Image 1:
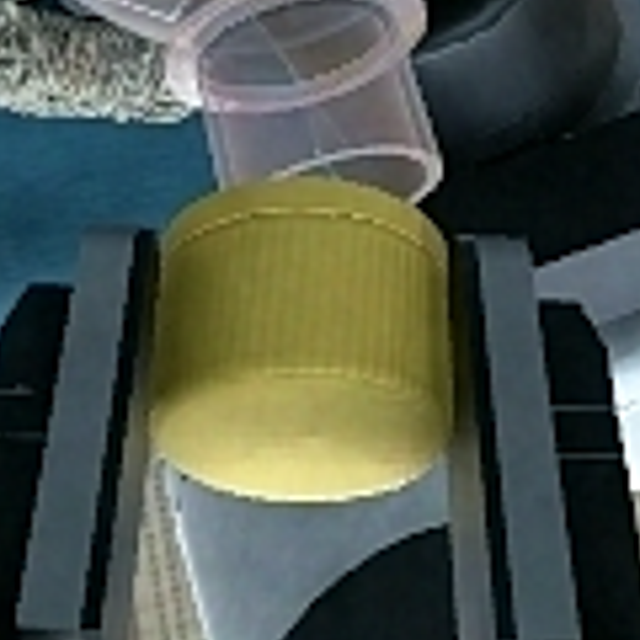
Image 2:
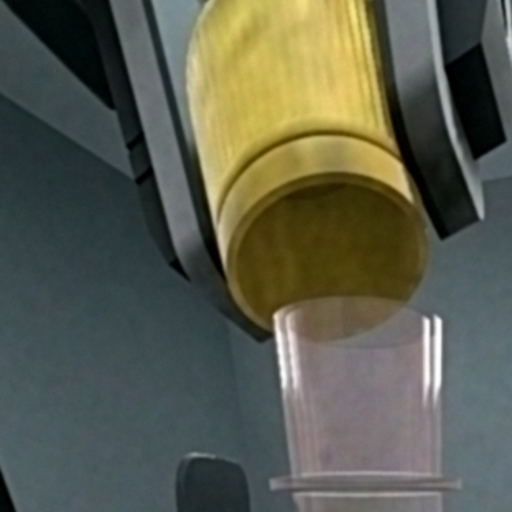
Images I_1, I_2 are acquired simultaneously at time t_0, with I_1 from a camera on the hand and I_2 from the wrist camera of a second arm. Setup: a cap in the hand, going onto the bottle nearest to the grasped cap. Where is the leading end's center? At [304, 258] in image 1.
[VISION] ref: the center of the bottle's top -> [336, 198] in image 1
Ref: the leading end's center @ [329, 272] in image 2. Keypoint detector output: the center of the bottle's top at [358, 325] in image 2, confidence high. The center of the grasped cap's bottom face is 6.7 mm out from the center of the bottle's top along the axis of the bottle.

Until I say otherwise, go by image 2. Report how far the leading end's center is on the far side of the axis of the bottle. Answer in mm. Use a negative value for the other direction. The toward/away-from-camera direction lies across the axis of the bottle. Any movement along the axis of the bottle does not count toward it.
4.7

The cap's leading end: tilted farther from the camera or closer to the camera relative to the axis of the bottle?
Closer

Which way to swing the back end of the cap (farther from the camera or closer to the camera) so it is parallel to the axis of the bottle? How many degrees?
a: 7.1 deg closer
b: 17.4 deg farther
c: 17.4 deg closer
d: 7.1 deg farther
c

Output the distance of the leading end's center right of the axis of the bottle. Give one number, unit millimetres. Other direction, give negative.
-3.8

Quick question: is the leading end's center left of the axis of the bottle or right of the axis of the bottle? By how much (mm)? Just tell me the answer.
Left, 3.8 mm
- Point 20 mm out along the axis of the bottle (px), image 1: [384, 375]
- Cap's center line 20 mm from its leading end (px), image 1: [299, 442]
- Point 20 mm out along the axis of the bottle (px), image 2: [347, 113]
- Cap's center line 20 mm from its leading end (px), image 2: [295, 95]
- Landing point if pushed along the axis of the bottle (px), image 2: [334, 333]
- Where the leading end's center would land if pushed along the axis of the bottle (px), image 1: [289, 200]

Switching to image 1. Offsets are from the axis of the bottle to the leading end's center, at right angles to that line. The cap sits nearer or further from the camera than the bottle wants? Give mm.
Nearer, 3.3 mm.
